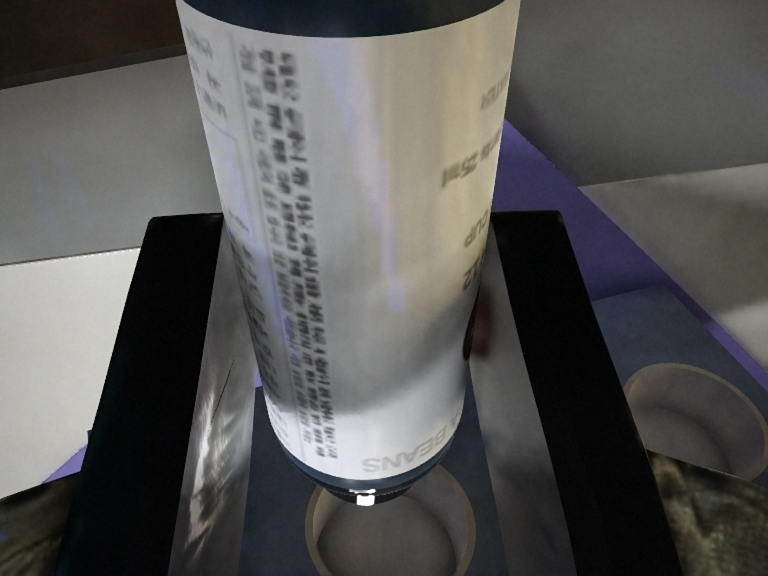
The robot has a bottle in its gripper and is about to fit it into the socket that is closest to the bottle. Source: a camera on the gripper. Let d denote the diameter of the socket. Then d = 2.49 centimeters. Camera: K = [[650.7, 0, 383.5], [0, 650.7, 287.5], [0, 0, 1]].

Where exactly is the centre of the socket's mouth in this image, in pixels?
(390, 522)
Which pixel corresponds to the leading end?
(368, 450)
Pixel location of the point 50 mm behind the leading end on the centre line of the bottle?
(356, 134)
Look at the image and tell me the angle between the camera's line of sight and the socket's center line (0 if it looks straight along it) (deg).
26.5°
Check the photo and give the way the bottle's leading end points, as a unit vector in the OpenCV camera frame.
[0.00, 0.71, 0.71]
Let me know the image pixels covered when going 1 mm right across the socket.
6.2
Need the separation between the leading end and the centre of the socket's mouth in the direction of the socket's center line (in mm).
20.6 mm
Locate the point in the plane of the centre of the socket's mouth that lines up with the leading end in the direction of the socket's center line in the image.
(362, 520)
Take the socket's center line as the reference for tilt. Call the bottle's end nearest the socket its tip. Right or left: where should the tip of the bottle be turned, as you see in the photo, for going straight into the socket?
left
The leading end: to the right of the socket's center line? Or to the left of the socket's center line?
Left
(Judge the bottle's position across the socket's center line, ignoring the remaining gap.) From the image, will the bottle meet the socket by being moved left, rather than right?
No
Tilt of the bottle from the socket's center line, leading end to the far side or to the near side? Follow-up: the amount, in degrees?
Far side, 1.2°
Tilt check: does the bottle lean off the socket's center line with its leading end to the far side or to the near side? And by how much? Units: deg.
Far side, 1.2°
